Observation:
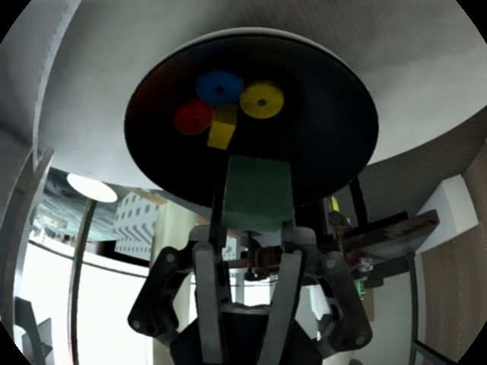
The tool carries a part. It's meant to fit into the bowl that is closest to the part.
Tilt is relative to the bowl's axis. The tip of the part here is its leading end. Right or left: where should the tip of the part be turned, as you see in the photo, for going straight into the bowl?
left
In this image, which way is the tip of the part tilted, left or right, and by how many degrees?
Right, 2 degrees
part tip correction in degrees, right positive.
-2
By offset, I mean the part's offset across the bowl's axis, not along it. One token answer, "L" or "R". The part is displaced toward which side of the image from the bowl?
R
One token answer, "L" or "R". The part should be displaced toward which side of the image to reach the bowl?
L
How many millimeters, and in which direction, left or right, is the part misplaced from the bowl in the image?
2.8 mm, right
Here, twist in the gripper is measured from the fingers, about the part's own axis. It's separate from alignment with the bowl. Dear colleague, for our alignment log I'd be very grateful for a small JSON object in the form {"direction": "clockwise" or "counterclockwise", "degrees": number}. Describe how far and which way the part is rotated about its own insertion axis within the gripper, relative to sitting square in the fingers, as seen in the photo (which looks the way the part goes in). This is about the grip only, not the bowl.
{"direction": "clockwise", "degrees": 14}
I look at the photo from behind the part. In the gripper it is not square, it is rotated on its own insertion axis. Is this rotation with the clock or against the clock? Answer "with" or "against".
with
